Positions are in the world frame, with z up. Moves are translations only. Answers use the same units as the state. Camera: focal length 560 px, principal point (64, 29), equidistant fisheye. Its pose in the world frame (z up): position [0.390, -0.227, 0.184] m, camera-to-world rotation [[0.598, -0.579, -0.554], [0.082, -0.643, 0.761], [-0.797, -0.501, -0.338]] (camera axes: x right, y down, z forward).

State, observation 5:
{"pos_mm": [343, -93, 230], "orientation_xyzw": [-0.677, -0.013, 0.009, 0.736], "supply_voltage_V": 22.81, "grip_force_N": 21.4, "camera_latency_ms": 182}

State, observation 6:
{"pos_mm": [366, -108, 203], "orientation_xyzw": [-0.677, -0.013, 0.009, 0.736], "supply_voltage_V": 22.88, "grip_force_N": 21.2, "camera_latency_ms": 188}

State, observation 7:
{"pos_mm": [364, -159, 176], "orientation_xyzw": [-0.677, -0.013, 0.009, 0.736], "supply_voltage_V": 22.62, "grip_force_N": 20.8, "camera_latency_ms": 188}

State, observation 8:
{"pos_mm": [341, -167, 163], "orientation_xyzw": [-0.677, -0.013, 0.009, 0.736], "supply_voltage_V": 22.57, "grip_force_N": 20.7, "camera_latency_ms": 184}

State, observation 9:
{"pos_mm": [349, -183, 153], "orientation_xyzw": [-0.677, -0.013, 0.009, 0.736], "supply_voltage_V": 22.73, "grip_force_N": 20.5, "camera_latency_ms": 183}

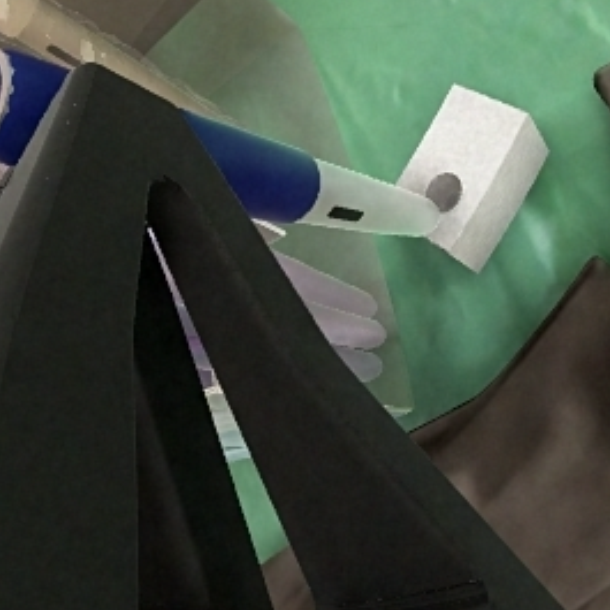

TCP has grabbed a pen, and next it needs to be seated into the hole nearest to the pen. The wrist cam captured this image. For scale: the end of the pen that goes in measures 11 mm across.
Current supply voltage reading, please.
22.73 V
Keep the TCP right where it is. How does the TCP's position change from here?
[0, 0, 0]
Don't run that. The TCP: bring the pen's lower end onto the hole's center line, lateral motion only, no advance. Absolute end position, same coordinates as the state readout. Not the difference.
[356, -177, 153]
